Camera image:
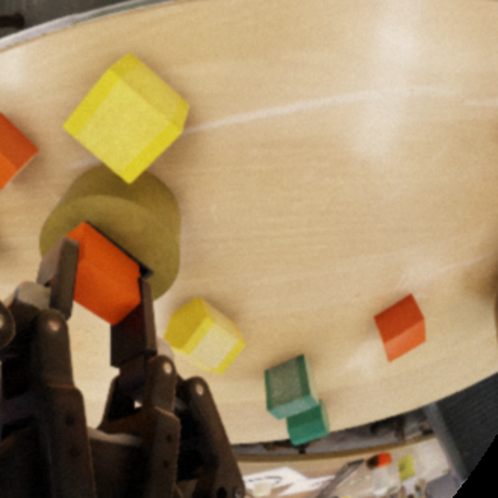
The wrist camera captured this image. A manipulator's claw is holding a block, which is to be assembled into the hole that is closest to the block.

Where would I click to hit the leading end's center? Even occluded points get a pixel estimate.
[98, 253]
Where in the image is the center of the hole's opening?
[106, 260]
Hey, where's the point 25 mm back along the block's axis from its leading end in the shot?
[98, 293]
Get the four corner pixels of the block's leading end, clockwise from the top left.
[56, 242], [84, 219], [138, 264], [110, 282]
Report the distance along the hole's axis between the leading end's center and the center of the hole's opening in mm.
4.7 mm
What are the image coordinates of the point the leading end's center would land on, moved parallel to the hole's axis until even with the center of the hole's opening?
[101, 247]
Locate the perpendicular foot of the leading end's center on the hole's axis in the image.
[104, 266]
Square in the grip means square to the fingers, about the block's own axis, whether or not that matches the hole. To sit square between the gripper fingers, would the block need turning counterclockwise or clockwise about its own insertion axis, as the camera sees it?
Counterclockwise
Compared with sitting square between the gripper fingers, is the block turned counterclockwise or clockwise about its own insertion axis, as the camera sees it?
Clockwise
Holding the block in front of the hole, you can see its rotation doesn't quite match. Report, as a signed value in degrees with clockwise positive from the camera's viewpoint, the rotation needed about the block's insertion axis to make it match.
-9.1 degrees
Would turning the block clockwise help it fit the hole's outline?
No.
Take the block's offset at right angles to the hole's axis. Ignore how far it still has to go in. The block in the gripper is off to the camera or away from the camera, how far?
To the camera, 6.1 mm.
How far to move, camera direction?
6.1 mm away from the camera.
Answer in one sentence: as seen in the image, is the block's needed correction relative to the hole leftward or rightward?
Its needed correction is rightward.
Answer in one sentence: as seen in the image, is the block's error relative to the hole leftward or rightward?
Its error is leftward.
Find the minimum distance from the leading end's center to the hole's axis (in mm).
7.7 mm
